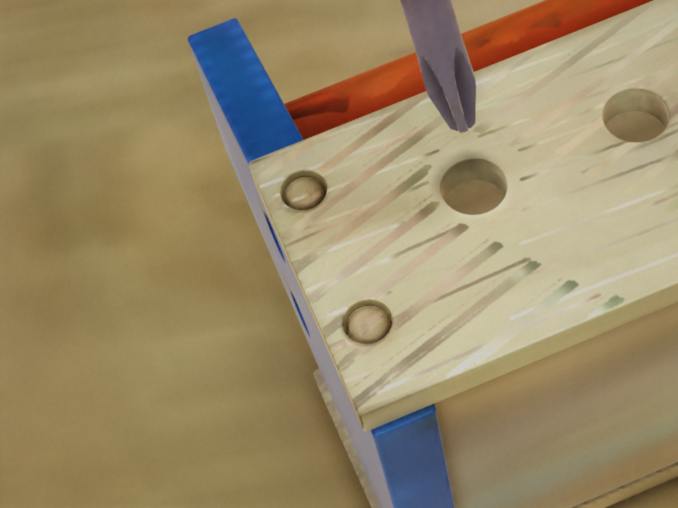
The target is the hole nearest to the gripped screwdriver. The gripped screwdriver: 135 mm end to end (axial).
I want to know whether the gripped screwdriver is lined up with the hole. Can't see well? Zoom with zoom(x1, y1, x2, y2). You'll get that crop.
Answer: zoom(330, 20, 610, 300)
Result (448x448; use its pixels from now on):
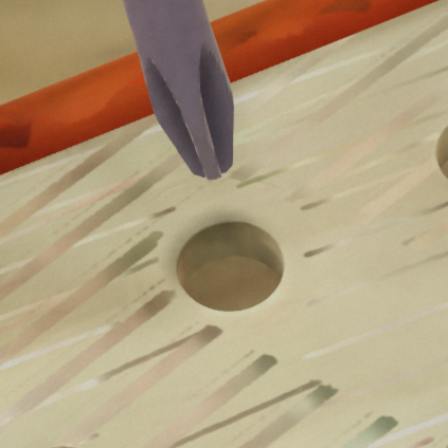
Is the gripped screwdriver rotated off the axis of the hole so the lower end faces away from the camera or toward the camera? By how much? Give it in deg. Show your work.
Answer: Lower end at [213, 170]
20 mm back along its center line: [178, 53]
If it were straight, that would be at [203, 78]
The difference has a component of 31.1 px away from the camera
At about 6.51 px/mm, that's 31.1 / 6.51 = 4.8 mm
Its top leans asin(4.8 / 20) = 14° that way, so its lower end points toward the camera
Answer: 14 deg toward
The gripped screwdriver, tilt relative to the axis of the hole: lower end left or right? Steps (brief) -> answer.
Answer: Lower end at [213, 170]
20 mm back along its center line: [178, 53]
If it were straight, that would be at [203, 78]
The difference has a component of 21.7 px left
At about 8.15 px/mm, that's 21.7 / 8.15 = 2.7 mm
Its top leans asin(2.7 / 20) = 8° that way, so its lower end points right
Answer: Right
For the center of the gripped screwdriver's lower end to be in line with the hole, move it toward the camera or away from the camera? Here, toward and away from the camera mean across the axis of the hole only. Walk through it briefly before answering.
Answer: Lower end at [213, 170], hole at [230, 265]
Gap along the axis ≈ 27.2 mm
Pushed straight in, it lands at [226, 281]
Its miss has a component of 15.2 px toward the camera
Scale that way ≈ 6.07 px/mm
Offset = 15.2 / 6.07 = 2.5 mm
Answer: Away
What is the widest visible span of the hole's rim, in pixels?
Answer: 106
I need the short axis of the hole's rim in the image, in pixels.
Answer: 88
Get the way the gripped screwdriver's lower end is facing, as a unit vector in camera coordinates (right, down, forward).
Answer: [0.27, 0.67, 0.69]
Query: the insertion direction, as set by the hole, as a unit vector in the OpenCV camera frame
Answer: [0.13, 0.50, 0.86]
